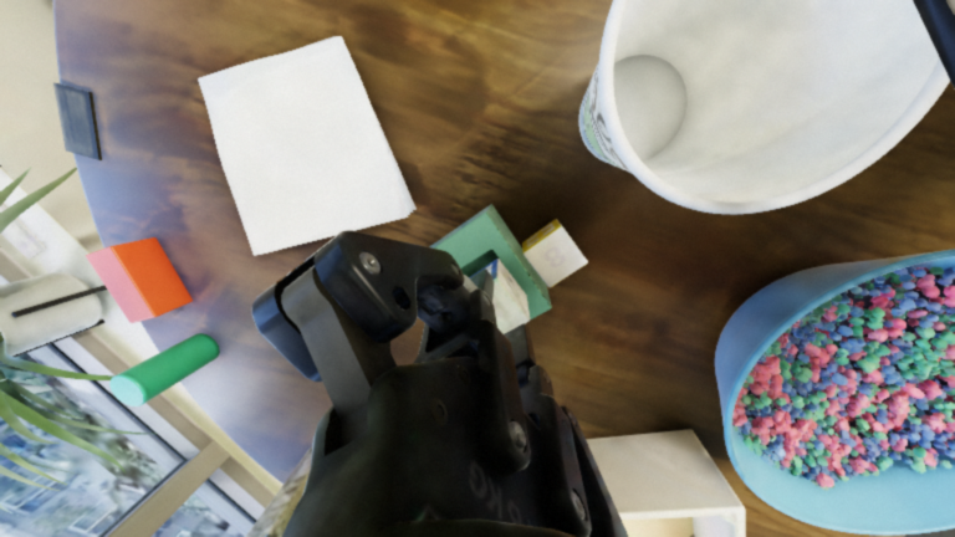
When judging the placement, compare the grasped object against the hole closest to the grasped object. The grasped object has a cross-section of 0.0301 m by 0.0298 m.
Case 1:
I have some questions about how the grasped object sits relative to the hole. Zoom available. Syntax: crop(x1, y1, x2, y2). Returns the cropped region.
crop(430, 180, 610, 360)
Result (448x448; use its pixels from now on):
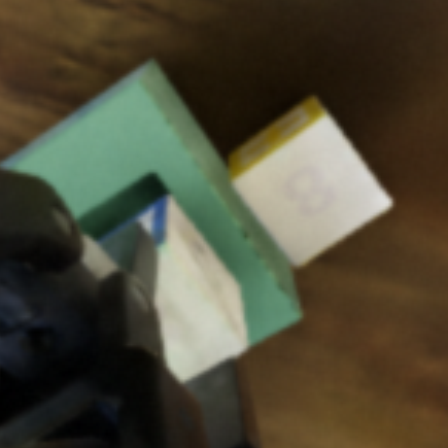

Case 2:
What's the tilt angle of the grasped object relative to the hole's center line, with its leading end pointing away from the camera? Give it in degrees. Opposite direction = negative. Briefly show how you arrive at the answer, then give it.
If it were straight, the grasped object would be seen about 23° from end-on
It's seen about 24° from end-on
Its rear end leans 24 - 23 = 1° away from the camera, so its leading end points toward the camera
Answer: -1
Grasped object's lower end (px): [155, 271]
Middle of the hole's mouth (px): [135, 262]
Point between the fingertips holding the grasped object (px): [153, 315]
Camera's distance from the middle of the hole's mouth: 19.4 cm
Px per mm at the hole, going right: 4.0
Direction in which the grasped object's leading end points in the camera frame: [0.09, -0.34, 0.94]
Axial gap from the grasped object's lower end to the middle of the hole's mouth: 3.2 mm
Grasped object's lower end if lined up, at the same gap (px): [134, 267]
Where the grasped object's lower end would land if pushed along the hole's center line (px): [156, 267]
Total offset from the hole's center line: 5.3 mm
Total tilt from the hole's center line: 3 degrees
